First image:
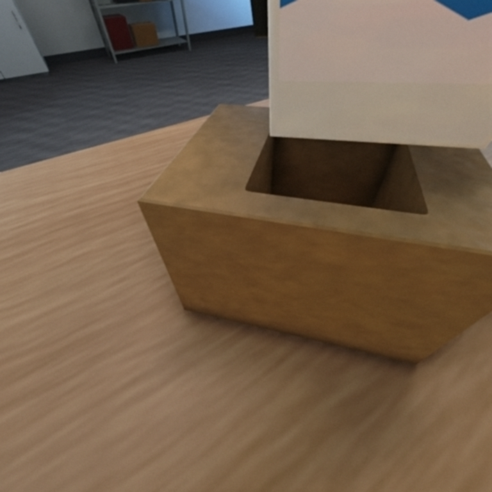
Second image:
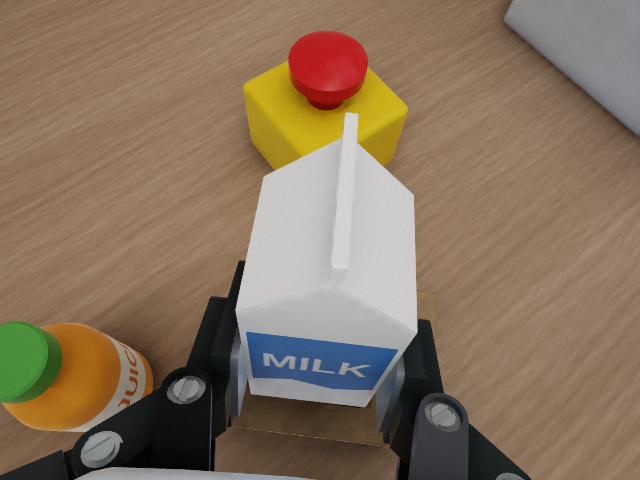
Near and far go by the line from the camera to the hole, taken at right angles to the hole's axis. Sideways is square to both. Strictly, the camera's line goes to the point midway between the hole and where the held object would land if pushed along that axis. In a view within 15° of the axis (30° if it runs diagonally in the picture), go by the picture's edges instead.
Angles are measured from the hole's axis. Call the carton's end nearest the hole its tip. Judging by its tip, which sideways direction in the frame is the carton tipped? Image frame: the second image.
Left
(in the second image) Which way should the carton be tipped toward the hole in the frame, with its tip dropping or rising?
rising
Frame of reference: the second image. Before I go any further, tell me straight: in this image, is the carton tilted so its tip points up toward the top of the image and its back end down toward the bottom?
No
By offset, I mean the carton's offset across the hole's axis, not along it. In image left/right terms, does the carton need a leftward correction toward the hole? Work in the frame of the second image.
No
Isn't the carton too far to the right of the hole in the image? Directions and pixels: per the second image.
No
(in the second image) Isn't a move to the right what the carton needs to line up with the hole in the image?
Yes
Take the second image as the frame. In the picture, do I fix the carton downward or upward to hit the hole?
Fix it upward in the picture.
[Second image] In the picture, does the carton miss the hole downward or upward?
It misses downward in the picture.
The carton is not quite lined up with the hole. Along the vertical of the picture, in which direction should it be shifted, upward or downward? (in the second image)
Upward
